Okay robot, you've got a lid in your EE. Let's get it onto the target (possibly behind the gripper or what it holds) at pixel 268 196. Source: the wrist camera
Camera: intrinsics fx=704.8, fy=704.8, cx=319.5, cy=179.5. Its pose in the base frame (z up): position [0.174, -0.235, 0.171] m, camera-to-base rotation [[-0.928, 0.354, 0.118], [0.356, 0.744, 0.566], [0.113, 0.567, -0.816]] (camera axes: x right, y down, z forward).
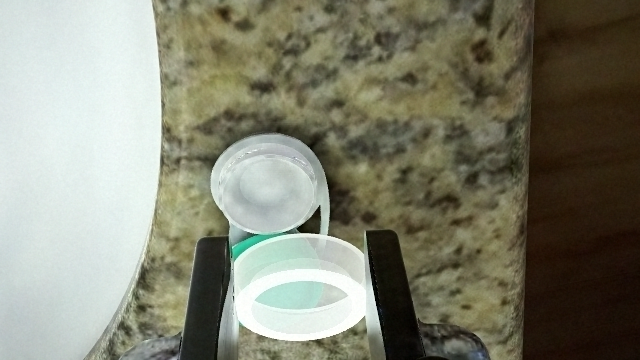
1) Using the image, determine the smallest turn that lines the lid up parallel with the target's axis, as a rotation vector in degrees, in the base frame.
[12, -8, 0]

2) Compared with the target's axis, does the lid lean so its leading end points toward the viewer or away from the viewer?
Toward

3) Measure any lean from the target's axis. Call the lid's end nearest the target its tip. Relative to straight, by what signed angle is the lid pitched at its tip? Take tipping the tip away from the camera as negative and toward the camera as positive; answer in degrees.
+14°

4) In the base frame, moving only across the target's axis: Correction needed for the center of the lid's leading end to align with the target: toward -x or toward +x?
+x

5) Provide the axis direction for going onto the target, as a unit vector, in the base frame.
[0.00, 0.00, -1.00]

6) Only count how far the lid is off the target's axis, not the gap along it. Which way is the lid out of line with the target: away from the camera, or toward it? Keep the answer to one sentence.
It is out of line toward the camera.

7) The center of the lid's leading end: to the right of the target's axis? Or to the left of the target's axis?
Right

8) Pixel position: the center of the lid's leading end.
(300, 275)

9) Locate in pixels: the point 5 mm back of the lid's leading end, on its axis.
(301, 293)

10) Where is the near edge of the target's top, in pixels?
(263, 154)

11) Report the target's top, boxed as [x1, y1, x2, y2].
[218, 155, 317, 235]

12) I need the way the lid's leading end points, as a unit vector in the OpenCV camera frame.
[-0.06, -0.75, 0.66]

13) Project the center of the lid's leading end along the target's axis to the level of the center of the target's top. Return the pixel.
(288, 182)
